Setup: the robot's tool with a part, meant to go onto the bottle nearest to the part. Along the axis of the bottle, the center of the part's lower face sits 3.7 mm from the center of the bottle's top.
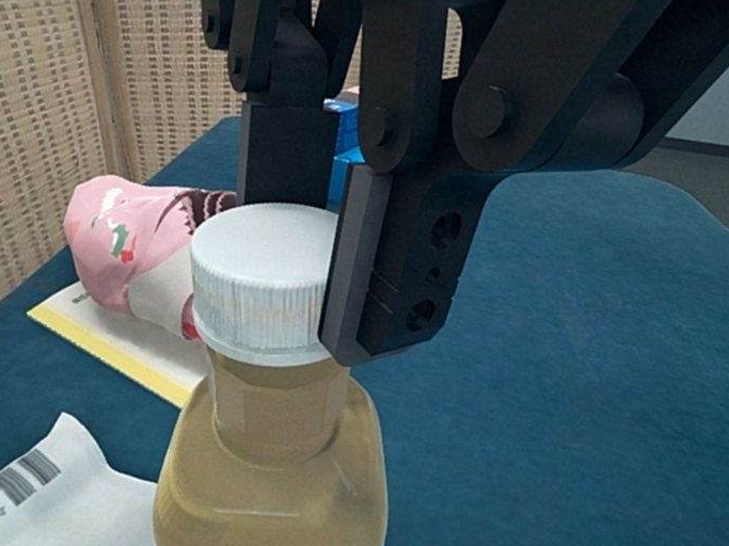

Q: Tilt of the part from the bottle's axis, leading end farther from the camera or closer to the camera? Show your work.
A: If it were straight, the part would be seen about 51° from end-on
It's seen about 54° from end-on
Its upper end leans 54 - 51 = 3° farther from the camera, so its leading end points closer to the camera
Final answer: Closer
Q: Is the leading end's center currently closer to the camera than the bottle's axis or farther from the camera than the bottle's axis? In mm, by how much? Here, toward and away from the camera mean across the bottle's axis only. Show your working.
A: Leading end at (280, 309), bottle at (281, 339)
Gap along the axis ≈ 3.7 mm
Pushed straight on, it lands at (280, 322)
Its miss has a component of 16.8 px farther from the camera
Scale that way ≈ 2.95 px/mm
Offset = 16.8 / 2.95 = 5.7 mm
Final answer: 5.7 mm farther
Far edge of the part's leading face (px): (282, 266)
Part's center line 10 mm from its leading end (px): (281, 271)
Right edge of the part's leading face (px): (364, 311)
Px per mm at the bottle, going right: 4.6
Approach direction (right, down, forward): [-0.10, 0.82, 0.57]
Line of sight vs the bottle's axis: 48°
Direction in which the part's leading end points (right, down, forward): [-0.07, 0.85, 0.53]
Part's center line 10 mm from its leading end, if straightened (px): (282, 273)
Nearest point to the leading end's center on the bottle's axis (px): (282, 326)
